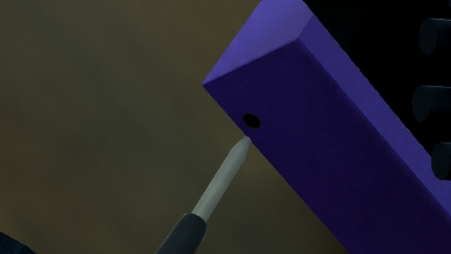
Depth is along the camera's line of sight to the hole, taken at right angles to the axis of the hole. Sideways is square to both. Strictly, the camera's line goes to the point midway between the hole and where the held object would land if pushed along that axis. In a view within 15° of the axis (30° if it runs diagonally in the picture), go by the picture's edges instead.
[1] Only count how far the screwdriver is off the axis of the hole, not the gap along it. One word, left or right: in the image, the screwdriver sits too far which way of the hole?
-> right

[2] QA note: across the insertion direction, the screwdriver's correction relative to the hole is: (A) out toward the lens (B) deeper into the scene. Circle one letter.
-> B

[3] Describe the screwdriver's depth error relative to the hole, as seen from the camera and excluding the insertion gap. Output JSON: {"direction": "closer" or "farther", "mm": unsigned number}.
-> {"direction": "closer", "mm": 3.4}

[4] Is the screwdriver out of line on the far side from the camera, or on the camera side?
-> On the camera side, 3.4 mm.

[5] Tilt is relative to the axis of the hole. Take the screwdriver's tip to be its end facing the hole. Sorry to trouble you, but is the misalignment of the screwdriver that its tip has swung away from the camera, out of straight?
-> No

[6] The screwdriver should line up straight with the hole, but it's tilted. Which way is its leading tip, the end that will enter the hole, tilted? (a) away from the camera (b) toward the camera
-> b
